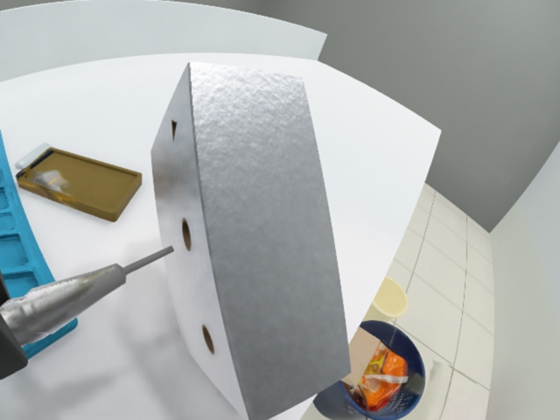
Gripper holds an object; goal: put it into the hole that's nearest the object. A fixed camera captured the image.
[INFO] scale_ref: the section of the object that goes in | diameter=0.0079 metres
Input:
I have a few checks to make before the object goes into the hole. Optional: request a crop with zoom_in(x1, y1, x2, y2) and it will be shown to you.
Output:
zoom_in(60, 190, 210, 340)
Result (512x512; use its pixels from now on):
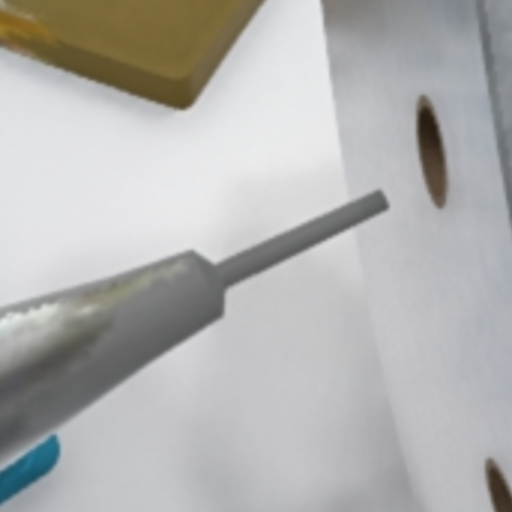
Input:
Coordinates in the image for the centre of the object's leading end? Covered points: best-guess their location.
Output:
(384, 199)
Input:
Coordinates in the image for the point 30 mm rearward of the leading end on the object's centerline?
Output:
(87, 340)
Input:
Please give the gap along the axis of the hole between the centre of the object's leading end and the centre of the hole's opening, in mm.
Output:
5 mm
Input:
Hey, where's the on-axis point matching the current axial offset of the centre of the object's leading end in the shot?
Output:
(379, 160)
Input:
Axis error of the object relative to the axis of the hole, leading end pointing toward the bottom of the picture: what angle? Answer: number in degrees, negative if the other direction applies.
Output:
-15
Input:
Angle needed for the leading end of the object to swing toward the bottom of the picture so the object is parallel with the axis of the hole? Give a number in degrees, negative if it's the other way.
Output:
15
